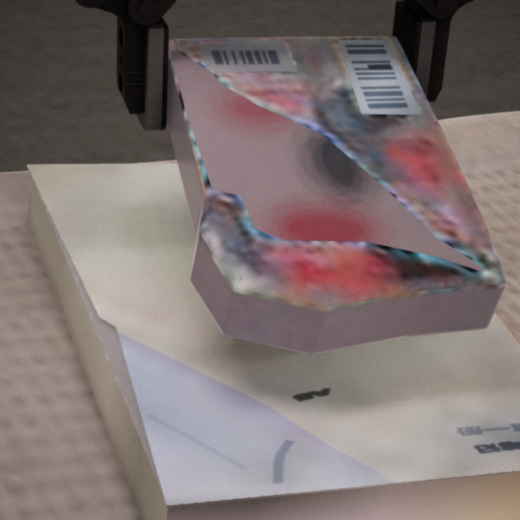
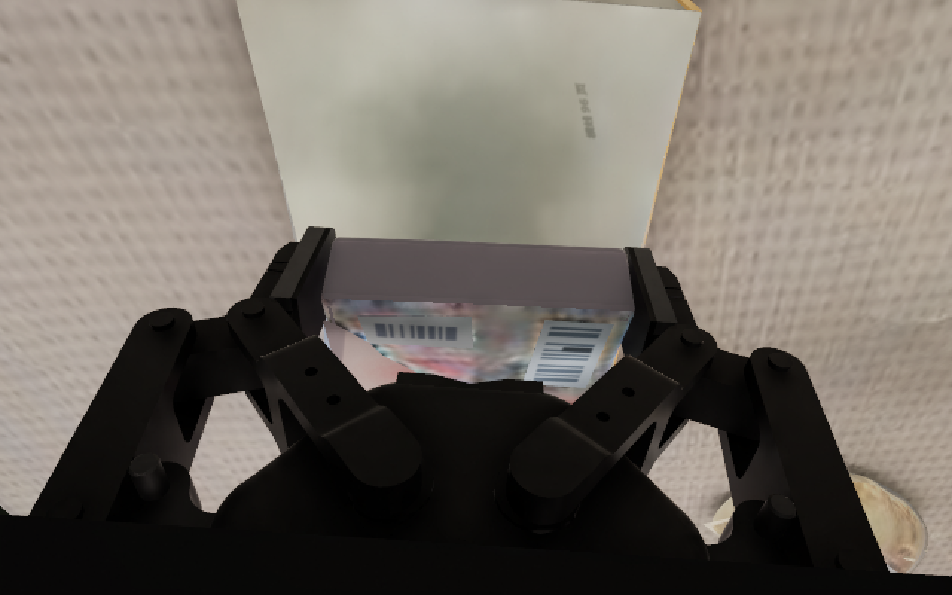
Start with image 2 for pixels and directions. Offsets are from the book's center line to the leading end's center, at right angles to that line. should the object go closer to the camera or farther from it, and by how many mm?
closer to the camera, 9.1 mm
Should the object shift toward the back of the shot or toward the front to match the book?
Toward the front
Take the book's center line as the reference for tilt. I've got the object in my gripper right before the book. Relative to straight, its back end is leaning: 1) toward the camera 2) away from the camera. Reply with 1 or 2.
2
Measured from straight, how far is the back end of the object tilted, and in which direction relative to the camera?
17°, away from the camera
